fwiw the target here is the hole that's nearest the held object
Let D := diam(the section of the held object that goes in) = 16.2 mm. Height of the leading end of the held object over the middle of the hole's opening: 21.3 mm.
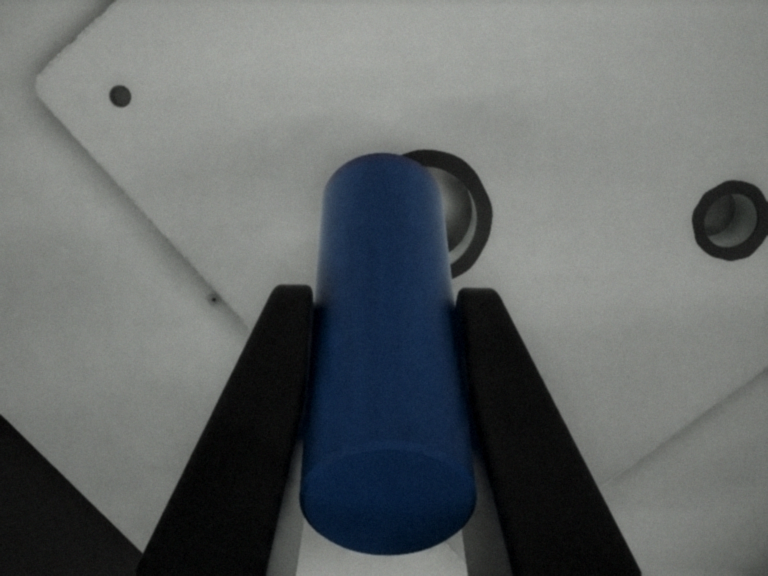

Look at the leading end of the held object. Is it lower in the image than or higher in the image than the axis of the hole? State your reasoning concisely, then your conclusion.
Leading end at [382, 203], hole at [423, 220]
Gap along the axis ≈ 21.3 mm
Pushed straight in, it lands at [381, 181]
Its miss has a component of 38.9 px up in the image
Scale that way ≈ 6.27 px/mm
Offset = 38.9 / 6.27 = 6.2 mm
Final answer: Higher
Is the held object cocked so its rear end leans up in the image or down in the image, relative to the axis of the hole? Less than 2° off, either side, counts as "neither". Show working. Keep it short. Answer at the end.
Leading end at [382, 203]
30 mm back along its center line: [384, 354]
If it were straight, that would be at [384, 251]
The difference has a component of 109.3 px down in the image
At about 9.19 px/mm, that's 109.3 / 9.19 = 11.9 mm
Its rear end leans asin(11.9 / 30) = 23° that way, so its leading end points up in the image
Final answer: Down
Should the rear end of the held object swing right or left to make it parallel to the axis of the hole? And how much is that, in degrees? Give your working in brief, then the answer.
Leading end at [382, 203]
30 mm back along its center line: [384, 354]
If it were straight, that would be at [384, 251]
The difference has a component of 0.1 px right
At about 9.55 px/mm, that's 0.1 / 9.55 = 0.0 mm
Its rear end leans asin(0.0 / 30) = 0° that way
Final answer: 0°
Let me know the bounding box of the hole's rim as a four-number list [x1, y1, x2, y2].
[369, 166, 477, 272]
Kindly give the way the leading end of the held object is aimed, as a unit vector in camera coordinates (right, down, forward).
[-0.01, -0.62, 0.79]
